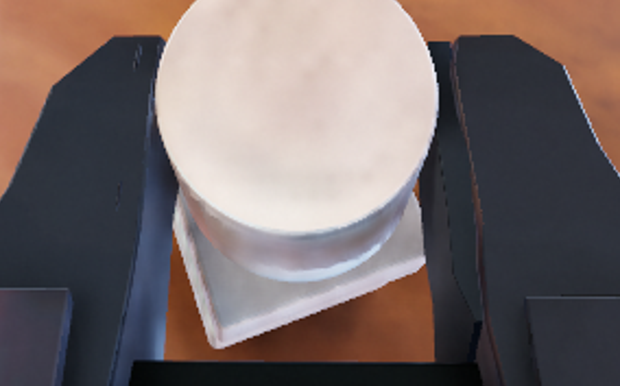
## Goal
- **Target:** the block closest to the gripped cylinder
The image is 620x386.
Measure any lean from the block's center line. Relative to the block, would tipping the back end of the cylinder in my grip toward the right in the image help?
Yes
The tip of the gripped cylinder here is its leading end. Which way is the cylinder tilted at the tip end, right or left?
Right
